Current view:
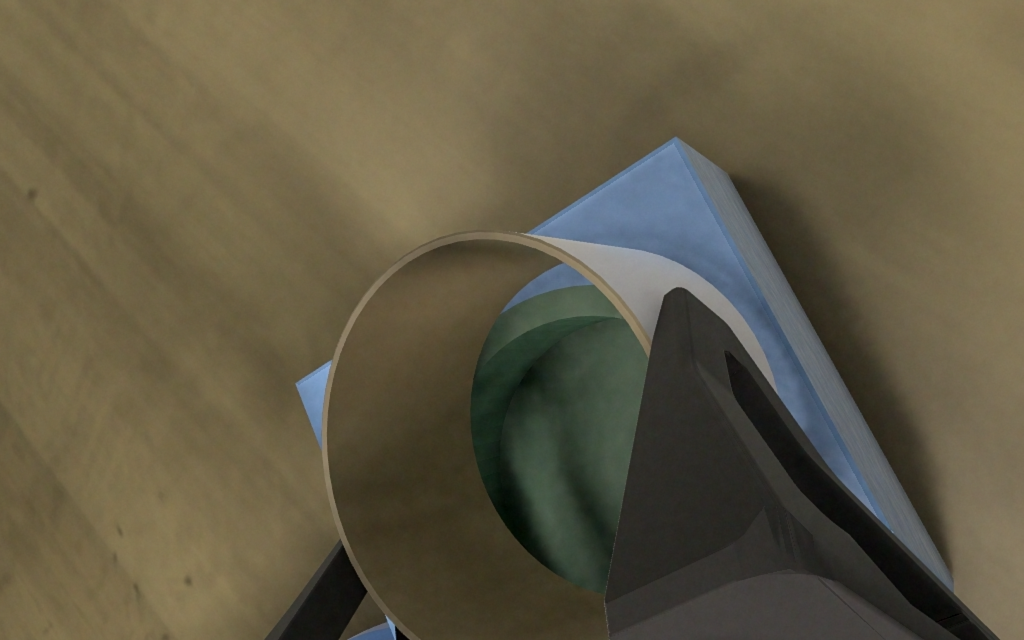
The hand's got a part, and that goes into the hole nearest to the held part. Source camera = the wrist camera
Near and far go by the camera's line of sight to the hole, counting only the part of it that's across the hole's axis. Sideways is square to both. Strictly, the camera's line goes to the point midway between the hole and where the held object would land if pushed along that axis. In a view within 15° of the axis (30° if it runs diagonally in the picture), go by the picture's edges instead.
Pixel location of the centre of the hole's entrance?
[591, 487]

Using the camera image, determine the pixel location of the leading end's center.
[605, 424]

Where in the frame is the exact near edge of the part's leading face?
[768, 362]

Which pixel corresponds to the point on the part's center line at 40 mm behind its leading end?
[501, 448]

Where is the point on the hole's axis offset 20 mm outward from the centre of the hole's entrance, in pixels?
[555, 502]

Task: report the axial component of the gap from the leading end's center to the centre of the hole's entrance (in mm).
5.9 mm

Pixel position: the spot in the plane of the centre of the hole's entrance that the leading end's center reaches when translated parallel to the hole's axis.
[614, 422]

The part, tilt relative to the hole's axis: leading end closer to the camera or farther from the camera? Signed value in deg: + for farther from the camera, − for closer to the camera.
-7

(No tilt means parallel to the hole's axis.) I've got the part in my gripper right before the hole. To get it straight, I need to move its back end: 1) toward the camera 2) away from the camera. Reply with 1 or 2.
1

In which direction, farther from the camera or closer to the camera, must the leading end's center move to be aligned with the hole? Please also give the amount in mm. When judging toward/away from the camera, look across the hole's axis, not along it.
Farther, 11.2 mm

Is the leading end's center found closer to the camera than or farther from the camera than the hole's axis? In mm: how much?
Closer, 11.2 mm
